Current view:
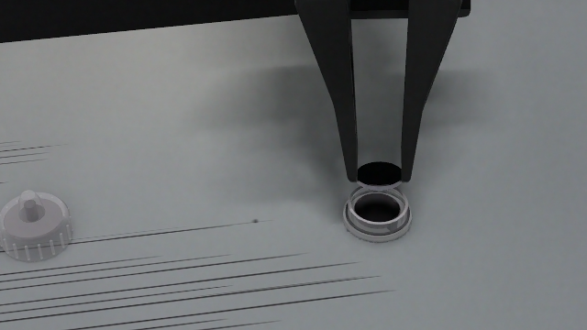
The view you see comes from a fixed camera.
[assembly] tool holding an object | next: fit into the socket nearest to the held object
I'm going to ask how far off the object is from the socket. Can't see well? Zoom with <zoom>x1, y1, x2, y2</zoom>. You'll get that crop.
<zoom>330, 140, 430, 240</zoom>
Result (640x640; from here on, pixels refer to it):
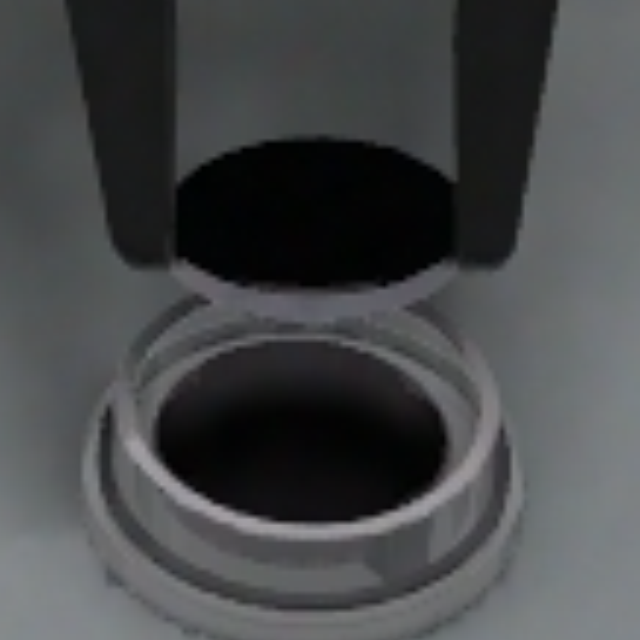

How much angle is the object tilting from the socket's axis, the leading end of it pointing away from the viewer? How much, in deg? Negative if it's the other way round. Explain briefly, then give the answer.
Leading end at (314, 253)
10 mm back along its center line: (313, 120)
If it were straight, that would be at (321, 139)
The difference has a component of 20.6 px away from the viewer
At about 10.3 px/mm, that's 20.6 / 10.3 = 2.0 mm
Its rear end leans asin(2.0 / 10) = 12° that way, so its leading end points toward the viewer
Answer: -12

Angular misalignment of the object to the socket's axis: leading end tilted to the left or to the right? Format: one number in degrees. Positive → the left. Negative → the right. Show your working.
Leading end at (314, 253)
10 mm back along its center line: (313, 120)
If it were straight, that would be at (321, 139)
The difference has a component of 8.3 px to the left
At about 15.52 px/mm, that's 8.3 / 15.52 = 0.5 mm
Its rear end leans asin(0.5 / 10) = 3° that way, so its leading end points to the right
Answer: -3

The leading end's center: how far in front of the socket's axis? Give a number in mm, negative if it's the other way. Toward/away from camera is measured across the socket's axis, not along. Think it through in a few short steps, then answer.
Leading end at (314, 253), socket at (306, 402)
Gap along the axis ≈ 11.2 mm
Pushed straight in, it lands at (308, 376)
Its miss has a component of 25.5 px away from the viewer
Scale that way ≈ 10.43 px/mm
Offset = 25.5 / 10.43 = 2.4 mm
Answer: -2.4
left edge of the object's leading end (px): (162, 251)
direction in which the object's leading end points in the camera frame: [0.04, 0.86, 0.50]
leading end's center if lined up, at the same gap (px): (313, 278)
